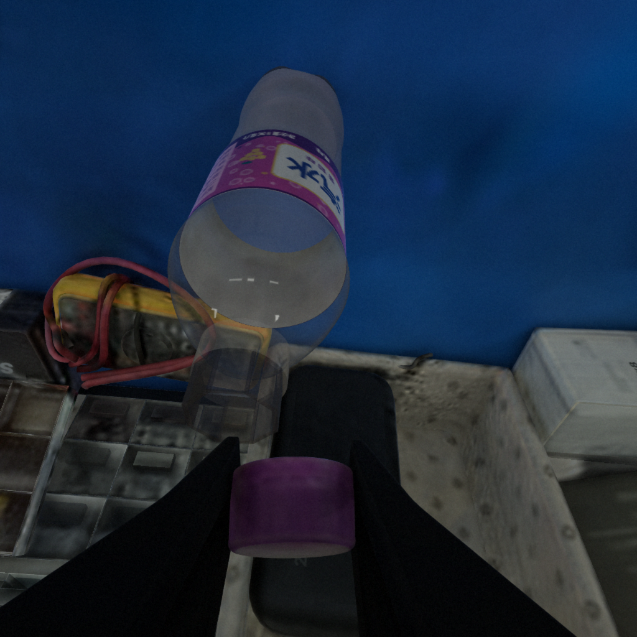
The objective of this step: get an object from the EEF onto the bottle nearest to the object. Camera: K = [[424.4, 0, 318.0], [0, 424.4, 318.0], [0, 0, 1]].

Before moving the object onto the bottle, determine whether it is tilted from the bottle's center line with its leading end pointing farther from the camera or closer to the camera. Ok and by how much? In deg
11° closer

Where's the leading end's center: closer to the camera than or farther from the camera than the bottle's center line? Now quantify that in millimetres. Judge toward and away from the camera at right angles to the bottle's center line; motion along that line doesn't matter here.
9 mm farther

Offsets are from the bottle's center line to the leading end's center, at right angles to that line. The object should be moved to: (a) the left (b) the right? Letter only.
a

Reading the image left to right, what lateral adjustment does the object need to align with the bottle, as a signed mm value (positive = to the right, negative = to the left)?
-17 mm

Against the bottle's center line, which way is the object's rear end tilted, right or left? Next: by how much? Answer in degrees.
5° right
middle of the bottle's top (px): (231, 418)
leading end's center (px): (293, 474)
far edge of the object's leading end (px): (286, 489)
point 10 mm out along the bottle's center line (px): (223, 455)
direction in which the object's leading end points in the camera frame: [-0.02, -0.81, 0.58]
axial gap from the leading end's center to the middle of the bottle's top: 8 mm
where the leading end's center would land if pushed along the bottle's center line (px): (295, 445)
